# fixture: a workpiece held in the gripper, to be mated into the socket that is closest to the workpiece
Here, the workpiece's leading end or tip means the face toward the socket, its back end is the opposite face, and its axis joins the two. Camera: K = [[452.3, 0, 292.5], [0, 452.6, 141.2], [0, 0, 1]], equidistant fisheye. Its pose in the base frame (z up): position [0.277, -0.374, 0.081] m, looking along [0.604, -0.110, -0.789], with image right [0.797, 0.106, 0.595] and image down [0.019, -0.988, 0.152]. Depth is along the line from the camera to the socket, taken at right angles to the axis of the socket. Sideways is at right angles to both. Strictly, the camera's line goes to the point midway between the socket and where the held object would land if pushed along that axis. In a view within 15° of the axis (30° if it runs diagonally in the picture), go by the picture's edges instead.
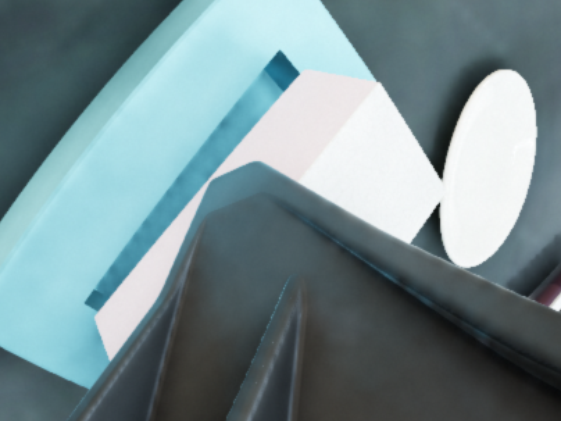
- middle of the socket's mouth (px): (236, 216)
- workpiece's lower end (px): (249, 235)
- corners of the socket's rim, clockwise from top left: (280, 48), (356, 144), (201, 364), (83, 303)
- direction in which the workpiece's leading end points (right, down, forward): [-0.54, -0.23, 0.81]
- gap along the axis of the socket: 5.2 mm
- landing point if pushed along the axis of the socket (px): (237, 228)
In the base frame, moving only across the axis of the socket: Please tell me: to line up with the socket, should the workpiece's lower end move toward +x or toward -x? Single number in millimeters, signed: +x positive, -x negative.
-0.6
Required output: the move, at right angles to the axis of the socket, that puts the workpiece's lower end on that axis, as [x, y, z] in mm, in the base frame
[-0.6, 3.0, 0.0]
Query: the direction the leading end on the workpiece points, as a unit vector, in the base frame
[0.05, 0.08, -1.00]
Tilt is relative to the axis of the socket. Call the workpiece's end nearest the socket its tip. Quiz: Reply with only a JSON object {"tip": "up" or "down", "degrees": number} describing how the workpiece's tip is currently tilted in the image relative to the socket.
{"tip": "up", "degrees": 5}
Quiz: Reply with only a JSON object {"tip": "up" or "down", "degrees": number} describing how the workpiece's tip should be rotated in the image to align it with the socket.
{"tip": "down", "degrees": 5}
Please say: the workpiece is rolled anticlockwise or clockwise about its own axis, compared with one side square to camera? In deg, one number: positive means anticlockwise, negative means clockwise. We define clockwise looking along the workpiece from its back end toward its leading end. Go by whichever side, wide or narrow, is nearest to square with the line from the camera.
1
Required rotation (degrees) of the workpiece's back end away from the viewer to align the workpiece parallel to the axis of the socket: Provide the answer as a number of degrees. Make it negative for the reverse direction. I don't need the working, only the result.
0
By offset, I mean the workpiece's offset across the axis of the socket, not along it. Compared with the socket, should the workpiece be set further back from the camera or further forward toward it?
Further forward
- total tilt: 5°
